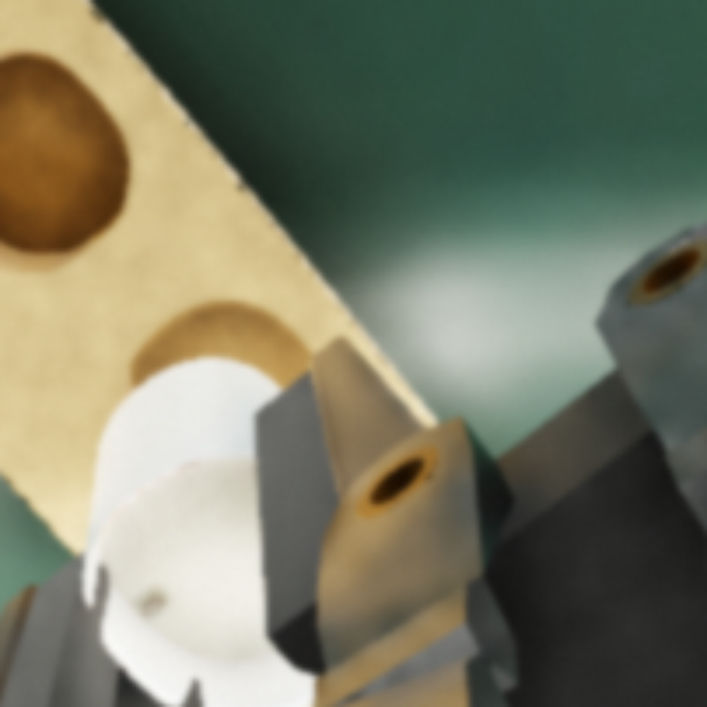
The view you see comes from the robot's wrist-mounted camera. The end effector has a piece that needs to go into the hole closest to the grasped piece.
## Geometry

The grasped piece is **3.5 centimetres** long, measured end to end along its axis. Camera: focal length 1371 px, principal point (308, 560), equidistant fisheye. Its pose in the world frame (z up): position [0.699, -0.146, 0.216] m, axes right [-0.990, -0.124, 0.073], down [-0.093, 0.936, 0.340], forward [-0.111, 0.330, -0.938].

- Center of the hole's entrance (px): (232, 410)
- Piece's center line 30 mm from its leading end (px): (234, 577)
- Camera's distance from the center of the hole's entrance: 19.7 cm
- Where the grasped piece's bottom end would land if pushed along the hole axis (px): (216, 414)
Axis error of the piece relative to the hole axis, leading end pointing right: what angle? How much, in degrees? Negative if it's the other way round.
-2
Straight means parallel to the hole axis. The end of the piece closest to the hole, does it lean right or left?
It leans left.
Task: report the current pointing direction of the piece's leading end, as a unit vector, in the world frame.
[0.05, -0.07, -1.00]
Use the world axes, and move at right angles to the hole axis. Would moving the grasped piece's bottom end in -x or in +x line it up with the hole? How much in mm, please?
-x, 2.1 mm
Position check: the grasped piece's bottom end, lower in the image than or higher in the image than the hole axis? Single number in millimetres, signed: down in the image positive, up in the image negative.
+0.5
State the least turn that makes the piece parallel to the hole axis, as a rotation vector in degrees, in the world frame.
[4, 3, 0]
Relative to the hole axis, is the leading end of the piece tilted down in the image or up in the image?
Up
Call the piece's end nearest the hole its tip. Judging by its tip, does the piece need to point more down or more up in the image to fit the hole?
down
